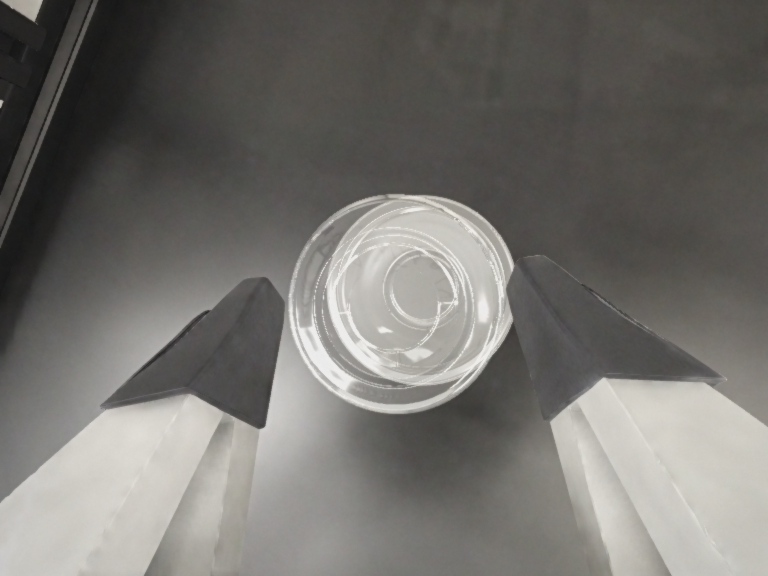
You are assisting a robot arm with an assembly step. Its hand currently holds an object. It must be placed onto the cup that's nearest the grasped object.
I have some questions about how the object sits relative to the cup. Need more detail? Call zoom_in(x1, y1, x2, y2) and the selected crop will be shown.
zoom_in(130, 116, 590, 576)
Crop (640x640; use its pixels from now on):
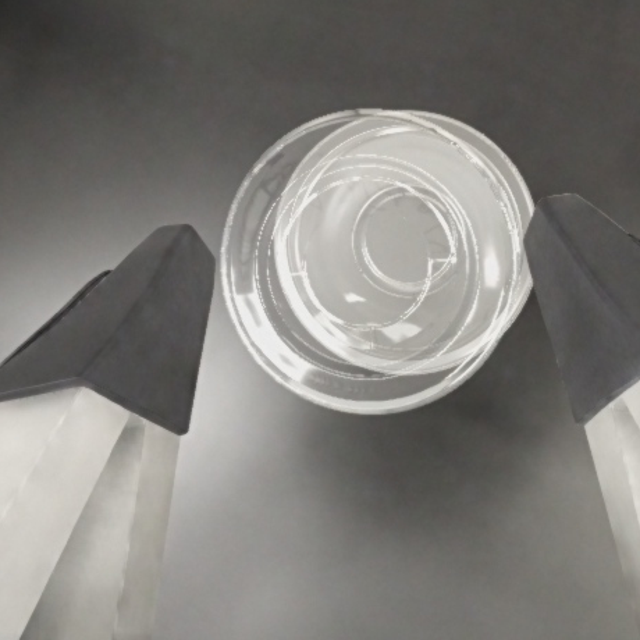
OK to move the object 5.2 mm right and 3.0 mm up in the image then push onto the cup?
No. Swing the object's tail end 3° left, pivoting on its leading end. Then make that move, and guide it straight on.
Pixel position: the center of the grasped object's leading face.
(367, 262)
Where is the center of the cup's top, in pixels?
(401, 243)
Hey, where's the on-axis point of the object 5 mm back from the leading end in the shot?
(365, 264)
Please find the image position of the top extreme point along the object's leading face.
(367, 109)
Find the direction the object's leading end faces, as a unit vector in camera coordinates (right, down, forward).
[0.08, -0.03, 1.00]
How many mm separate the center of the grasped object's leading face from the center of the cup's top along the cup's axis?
Can't tell exactly from nearly end-on: roughly 0 to 9 mm. A side view would settle it.
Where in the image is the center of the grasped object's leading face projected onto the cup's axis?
(400, 243)
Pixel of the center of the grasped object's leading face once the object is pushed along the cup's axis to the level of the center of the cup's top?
(369, 261)
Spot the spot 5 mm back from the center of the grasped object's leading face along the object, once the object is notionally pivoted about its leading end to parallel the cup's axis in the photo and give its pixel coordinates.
(363, 264)
